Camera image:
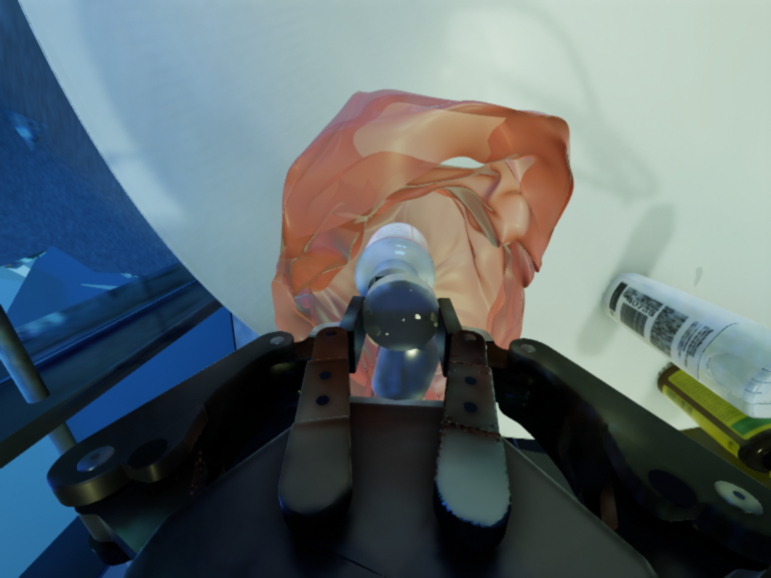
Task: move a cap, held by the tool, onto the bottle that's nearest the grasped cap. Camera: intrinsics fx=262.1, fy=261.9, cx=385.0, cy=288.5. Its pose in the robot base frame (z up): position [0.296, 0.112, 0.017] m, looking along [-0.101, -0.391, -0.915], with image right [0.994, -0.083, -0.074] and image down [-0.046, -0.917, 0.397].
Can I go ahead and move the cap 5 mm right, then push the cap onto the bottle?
Not yet. That move goes the wrong way. Tilt the cap's tail end 2.8° farther from the camera, pivoting on its leading end. Move the cap 5 mm left. Then slide it straight on.
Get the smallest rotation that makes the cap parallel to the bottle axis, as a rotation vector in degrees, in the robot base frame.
[3, 0, 0]
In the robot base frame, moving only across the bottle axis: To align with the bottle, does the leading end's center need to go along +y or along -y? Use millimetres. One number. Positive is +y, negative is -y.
1
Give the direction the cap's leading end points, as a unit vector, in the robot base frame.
[-0.01, -0.05, -1.00]
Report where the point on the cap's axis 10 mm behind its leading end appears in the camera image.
[400, 316]
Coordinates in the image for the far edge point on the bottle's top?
[391, 315]
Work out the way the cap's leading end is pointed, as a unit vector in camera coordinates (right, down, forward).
[0.07, -0.35, 0.93]
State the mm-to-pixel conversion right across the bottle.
1.7
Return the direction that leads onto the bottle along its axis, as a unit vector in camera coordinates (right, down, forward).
[0.07, -0.40, 0.91]
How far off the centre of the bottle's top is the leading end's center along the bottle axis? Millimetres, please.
20 mm
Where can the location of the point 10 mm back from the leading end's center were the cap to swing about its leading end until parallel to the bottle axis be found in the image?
[400, 317]
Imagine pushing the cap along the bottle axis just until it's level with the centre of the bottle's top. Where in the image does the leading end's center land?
[401, 292]
